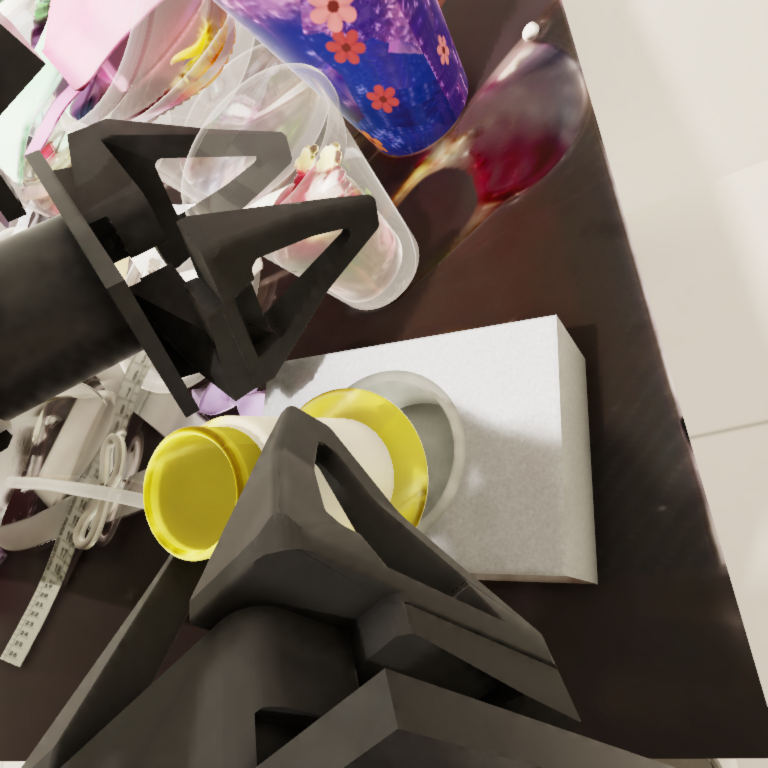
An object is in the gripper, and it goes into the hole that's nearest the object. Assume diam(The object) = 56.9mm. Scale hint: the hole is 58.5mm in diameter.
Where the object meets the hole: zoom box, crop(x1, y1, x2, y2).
crop(150, 230, 560, 640)
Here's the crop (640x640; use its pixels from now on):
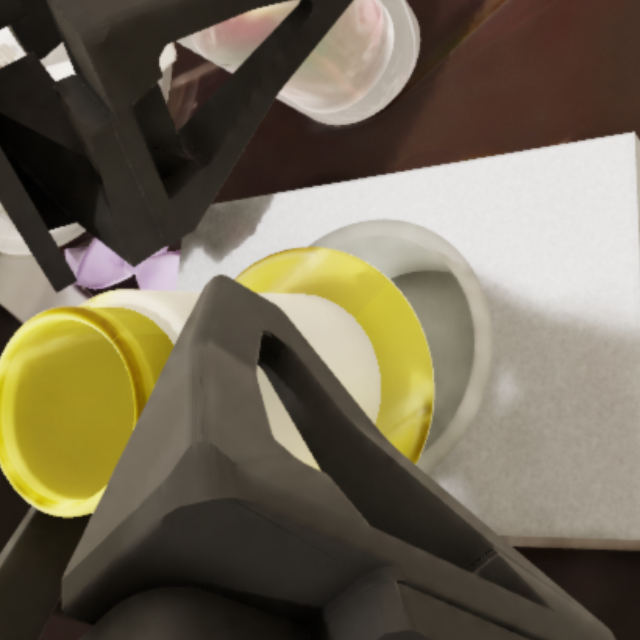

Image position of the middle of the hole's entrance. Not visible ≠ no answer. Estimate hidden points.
(359, 353)

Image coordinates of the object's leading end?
(308, 384)

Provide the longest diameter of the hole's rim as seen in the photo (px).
250

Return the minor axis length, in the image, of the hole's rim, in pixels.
209

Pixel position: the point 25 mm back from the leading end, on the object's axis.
(237, 392)

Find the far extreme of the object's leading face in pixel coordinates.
(202, 343)

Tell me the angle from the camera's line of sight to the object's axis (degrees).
31

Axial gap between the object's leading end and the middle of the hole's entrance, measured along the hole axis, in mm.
27.0 mm

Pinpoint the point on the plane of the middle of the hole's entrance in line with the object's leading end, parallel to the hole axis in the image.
(371, 408)

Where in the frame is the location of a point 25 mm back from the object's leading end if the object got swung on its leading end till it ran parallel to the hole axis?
(235, 358)

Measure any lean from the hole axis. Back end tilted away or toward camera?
toward

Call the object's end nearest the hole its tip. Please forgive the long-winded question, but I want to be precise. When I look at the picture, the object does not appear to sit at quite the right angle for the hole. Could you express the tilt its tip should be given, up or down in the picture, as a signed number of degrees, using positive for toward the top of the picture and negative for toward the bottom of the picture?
-13°

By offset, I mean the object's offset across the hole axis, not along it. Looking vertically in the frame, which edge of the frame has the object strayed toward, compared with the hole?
The bottom edge

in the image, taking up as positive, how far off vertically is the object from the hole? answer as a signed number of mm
-10.6 mm

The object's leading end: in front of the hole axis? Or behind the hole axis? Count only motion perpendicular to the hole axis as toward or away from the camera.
in front

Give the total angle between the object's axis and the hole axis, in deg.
14
